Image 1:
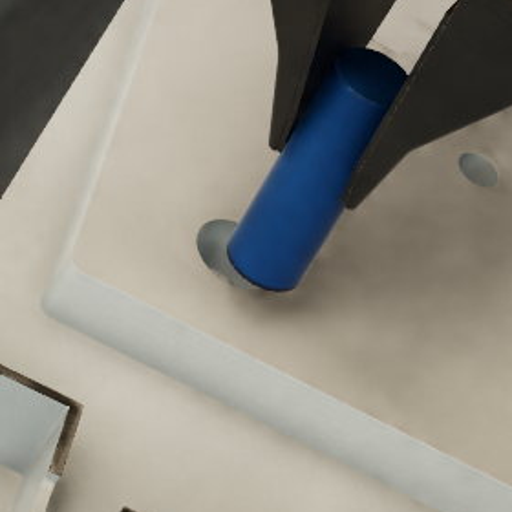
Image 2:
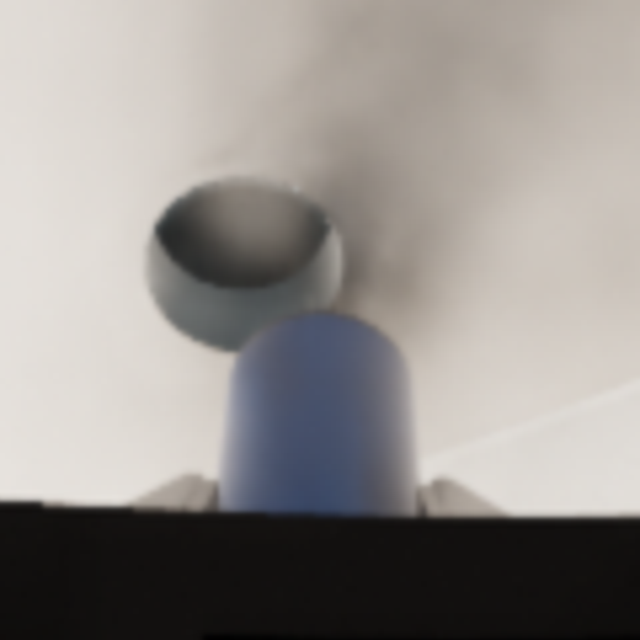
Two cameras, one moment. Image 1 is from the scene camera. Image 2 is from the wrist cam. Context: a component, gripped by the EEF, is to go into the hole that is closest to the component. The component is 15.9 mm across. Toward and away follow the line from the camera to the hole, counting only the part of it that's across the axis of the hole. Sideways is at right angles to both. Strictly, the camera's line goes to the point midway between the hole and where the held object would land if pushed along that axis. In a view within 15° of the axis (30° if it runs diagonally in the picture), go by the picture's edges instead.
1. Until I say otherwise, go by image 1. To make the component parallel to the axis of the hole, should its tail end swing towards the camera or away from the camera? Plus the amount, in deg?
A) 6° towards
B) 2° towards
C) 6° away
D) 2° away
B
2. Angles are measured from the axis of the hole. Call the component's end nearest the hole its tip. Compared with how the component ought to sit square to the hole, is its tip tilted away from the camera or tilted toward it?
Toward it
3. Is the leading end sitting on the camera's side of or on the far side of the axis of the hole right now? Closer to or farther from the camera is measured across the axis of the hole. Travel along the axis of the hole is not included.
Camera's side
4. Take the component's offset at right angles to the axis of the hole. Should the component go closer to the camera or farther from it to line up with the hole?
Farther
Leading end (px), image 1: [263, 262]
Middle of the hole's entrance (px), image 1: [237, 253]
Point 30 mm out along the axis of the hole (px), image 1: [307, 153]
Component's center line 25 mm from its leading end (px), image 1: [318, 171]
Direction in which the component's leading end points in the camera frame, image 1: [-0.44, 0.67, 0.60]
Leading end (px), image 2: [321, 391]
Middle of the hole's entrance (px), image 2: [244, 266]
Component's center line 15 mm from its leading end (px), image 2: [319, 471]
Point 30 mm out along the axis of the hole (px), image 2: [251, 422]
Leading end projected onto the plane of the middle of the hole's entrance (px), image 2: [315, 345]
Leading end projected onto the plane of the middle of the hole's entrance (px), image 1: [242, 293]
